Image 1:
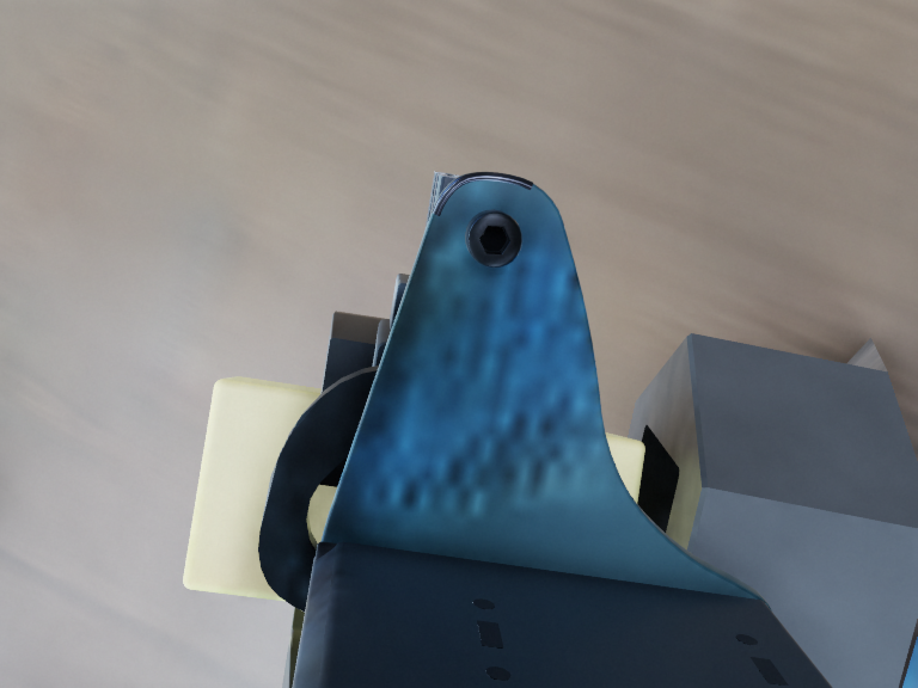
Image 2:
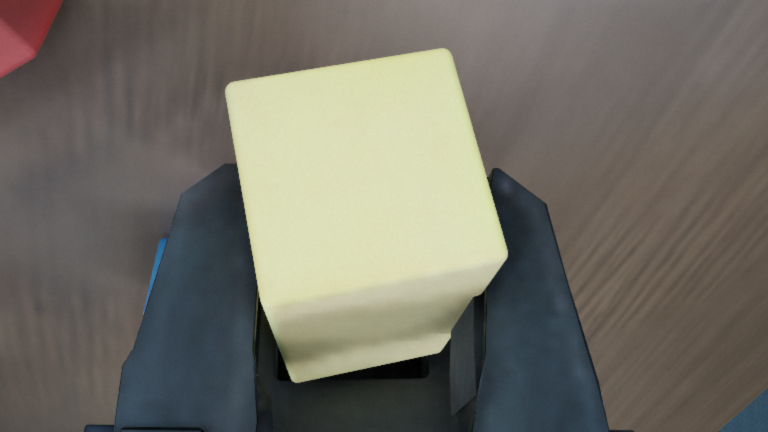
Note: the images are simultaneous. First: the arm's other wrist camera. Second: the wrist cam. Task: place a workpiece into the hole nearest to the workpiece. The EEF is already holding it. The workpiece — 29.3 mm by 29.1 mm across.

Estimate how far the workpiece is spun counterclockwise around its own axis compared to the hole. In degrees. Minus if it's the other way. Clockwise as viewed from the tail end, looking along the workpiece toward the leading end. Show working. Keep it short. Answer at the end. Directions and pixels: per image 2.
Across its leading end, its midline runs from (278, 309) to (425, 280)
Matched to the hole, that would run from (277, 295) to (427, 293)
So it's rolled about 11° counterclockwise
Answer: 11

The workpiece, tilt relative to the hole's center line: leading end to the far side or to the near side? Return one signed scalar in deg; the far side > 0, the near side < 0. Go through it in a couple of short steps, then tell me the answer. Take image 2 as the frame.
If it were straight, the workpiece would be seen about 20° from end-on
It's seen about 14° from end-on
Its tail end leans 20 - 14 = 6° to the near side, so its leading end points to the far side
Answer: 6
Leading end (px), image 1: (607, 527)
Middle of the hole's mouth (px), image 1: (640, 535)
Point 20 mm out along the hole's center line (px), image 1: (514, 511)
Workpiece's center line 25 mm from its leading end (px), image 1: (450, 505)
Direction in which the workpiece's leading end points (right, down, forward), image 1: [0.98, 0.15, 0.12]
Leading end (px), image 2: (352, 294)
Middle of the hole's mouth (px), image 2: (351, 305)
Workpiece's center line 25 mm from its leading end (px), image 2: (355, 256)
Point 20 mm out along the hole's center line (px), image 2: (355, 267)
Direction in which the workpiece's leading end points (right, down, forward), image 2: [-0.06, 0.34, 0.94]
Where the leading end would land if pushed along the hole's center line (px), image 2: (351, 303)
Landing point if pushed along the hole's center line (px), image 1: (640, 533)
